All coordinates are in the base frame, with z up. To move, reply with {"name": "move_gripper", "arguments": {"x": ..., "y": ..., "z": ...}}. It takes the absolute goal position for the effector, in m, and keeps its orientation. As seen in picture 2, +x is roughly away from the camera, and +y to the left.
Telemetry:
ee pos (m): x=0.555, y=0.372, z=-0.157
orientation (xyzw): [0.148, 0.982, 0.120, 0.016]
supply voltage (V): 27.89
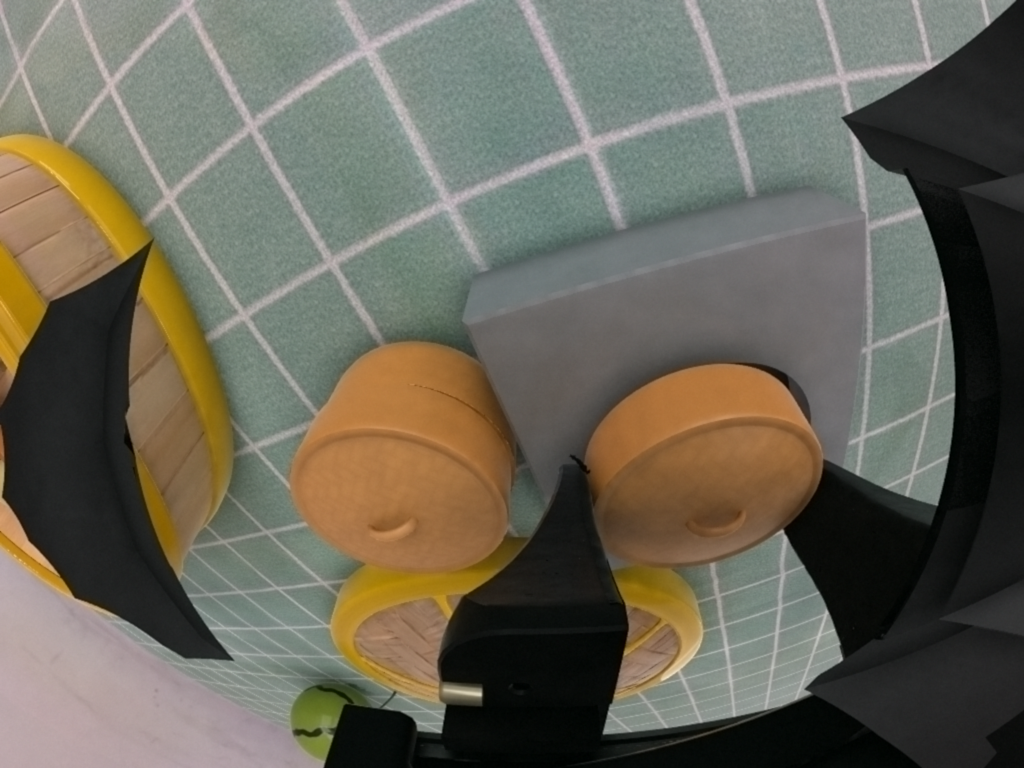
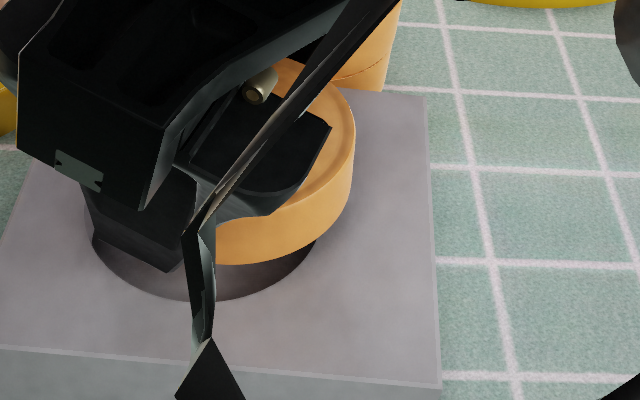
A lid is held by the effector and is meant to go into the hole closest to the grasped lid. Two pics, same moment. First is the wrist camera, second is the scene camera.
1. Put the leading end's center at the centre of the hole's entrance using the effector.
{"name": "move_gripper", "arguments": {"x": 0.548, "y": 0.379, "z": -0.162}}
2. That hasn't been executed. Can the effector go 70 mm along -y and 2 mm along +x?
{"name": "move_gripper", "arguments": {"x": 0.557, "y": 0.302, "z": -0.157}}
